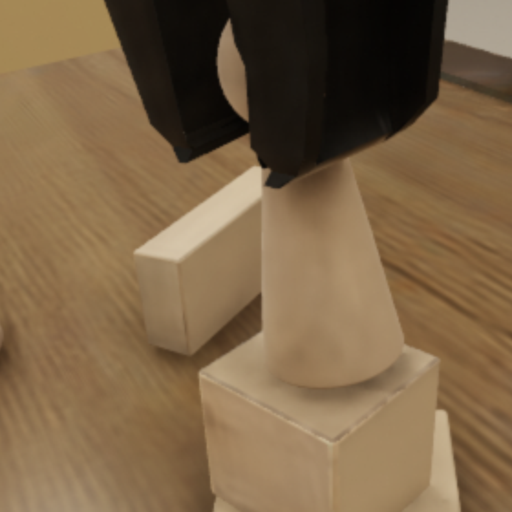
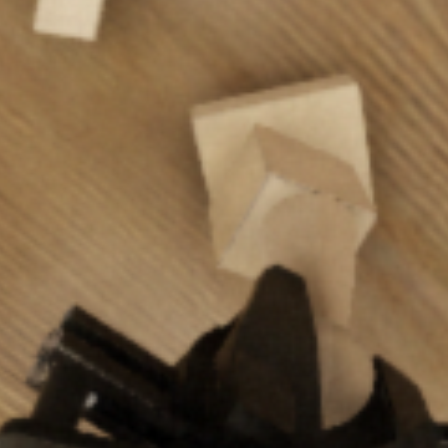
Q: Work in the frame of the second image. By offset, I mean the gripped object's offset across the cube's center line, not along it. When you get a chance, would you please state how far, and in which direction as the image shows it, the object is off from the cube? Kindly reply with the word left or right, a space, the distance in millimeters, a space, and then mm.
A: right 2.9 mm

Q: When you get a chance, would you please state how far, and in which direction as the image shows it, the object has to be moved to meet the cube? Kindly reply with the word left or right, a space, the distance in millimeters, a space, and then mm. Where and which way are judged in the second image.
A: left 2.9 mm

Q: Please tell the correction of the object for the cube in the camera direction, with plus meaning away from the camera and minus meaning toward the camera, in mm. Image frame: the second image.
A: +2.0 mm

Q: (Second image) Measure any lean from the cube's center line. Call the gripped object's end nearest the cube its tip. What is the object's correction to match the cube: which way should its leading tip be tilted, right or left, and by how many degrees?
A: Left, 6 degrees

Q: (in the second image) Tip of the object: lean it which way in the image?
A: Left
